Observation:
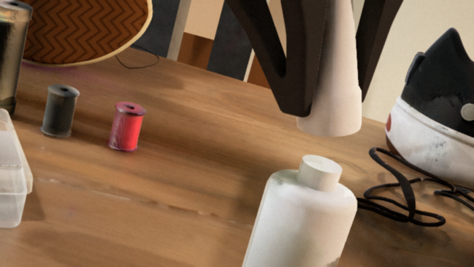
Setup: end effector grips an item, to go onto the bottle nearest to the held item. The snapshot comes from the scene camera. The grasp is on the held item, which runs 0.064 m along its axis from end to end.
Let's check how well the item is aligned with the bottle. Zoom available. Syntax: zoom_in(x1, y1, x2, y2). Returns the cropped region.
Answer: zoom_in(220, 0, 460, 240)
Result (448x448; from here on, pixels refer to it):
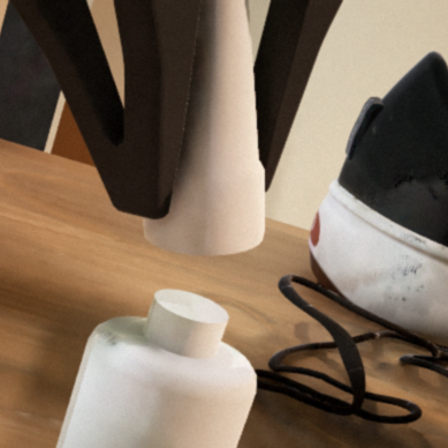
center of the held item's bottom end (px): (203, 235)
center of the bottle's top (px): (191, 305)
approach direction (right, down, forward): [-0.26, 0.91, 0.33]
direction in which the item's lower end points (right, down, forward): [0.00, 0.94, 0.34]
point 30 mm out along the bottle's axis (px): (237, 168)
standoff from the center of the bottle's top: 1.44 cm
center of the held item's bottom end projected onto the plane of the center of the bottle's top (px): (182, 299)
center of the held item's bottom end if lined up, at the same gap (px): (212, 241)
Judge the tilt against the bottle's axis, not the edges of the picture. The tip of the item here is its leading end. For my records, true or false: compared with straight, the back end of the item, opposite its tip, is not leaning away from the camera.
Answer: True
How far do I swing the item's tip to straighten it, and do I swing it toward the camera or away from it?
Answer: 4°, toward the camera
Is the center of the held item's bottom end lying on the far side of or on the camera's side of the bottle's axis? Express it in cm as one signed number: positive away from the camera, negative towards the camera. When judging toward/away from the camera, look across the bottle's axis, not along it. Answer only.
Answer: 0.16
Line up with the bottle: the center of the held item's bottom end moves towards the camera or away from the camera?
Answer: towards
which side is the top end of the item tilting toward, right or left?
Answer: left
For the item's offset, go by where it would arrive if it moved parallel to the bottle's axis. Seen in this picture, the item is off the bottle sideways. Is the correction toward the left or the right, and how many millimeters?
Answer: Toward the right, 2.2 mm
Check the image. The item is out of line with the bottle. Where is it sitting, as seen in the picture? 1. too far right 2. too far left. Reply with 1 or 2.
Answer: 2
